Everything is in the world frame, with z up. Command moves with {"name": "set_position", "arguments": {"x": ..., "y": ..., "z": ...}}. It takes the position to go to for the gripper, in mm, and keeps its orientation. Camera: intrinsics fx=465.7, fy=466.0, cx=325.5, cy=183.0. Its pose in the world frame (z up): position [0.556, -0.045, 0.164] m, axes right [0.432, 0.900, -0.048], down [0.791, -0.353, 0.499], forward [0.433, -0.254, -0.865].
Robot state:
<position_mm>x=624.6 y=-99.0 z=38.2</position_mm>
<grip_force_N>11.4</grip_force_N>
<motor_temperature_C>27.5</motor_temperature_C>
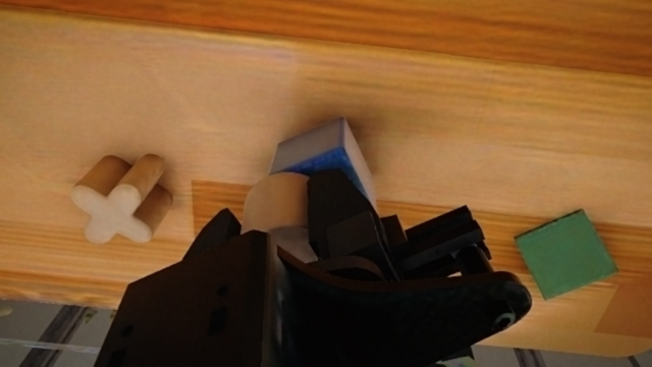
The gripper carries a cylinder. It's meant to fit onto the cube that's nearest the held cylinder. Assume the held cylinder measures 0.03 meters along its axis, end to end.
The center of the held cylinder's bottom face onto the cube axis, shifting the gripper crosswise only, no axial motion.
{"name": "set_position", "arguments": {"x": 627.9, "y": -87.5, "z": 38.2}}
